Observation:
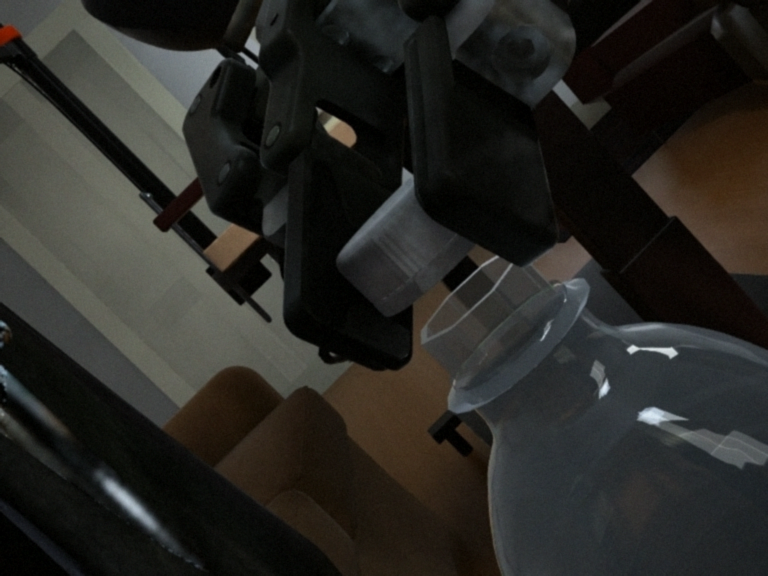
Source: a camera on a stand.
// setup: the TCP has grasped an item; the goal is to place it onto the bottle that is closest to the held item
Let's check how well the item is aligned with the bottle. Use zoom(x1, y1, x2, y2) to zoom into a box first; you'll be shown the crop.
zoom(340, 170, 600, 430)
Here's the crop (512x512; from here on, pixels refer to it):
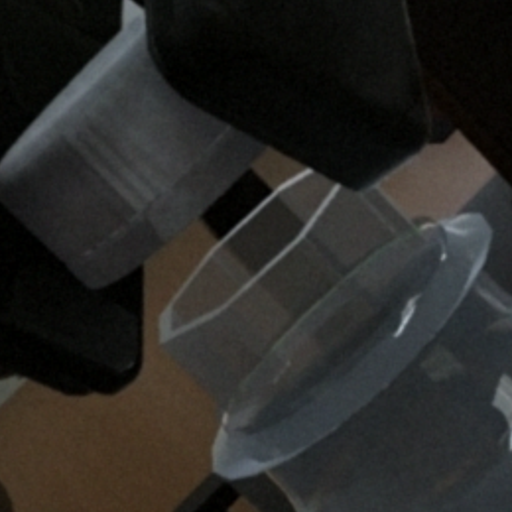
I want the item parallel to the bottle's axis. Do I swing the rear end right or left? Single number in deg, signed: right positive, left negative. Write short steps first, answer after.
Lower end at (213, 163)
10 mm back along its center line: (126, 76)
If it were straight, that would be at (128, 74)
The difference has a component of 2.6 px left
At about 12.52 px/mm, that's 2.6 / 12.52 = 0.2 mm
Its rear end leans asin(0.2 / 10) = 1° that way, so its lower end points right
So: 1
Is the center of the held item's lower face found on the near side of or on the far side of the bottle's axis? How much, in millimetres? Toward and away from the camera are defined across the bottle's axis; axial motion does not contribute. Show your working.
Lower end at (213, 163), bottle at (253, 244)
Gap along the axis ≈ 7.9 mm
Pushed straight on, it lands at (279, 232)
Its miss has a component of 10.2 px to the near side
Scale that way ≈ 2.45 px/mm
Offset = 10.2 / 2.45 = 4.2 mm
So: Near side, 4.2 mm
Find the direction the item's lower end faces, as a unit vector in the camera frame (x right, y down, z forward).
[0.71, 0.69, 0.12]
